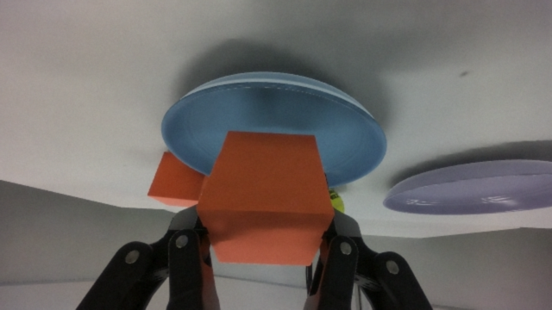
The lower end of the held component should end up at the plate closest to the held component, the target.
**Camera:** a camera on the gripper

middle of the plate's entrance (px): [272, 163]
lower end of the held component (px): [270, 165]
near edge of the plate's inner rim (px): [280, 88]
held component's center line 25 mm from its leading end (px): [268, 190]
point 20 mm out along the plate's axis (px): [270, 182]
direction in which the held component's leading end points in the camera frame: [0.02, -0.65, 0.76]
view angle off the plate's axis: 66°
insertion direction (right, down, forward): [0.08, -0.89, 0.45]
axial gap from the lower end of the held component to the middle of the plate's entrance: 17.2 mm
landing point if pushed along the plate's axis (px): [272, 146]
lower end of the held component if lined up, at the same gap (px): [271, 179]
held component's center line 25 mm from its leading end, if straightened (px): [267, 196]

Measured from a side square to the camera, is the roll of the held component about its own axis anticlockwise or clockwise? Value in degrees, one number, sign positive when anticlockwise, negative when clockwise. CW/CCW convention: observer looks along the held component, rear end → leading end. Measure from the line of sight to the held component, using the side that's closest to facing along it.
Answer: 1

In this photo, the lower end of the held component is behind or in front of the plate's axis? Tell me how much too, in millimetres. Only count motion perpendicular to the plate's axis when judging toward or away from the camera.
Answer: Unclear from this view: probably between 38.0 mm in front and 27.0 mm in front. A closer look or another angle would help.

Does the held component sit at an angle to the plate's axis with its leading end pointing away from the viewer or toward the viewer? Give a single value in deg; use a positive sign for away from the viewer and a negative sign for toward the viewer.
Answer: 22

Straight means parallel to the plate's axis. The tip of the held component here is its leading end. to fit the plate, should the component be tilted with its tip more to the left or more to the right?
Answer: right

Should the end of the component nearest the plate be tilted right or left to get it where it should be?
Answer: right
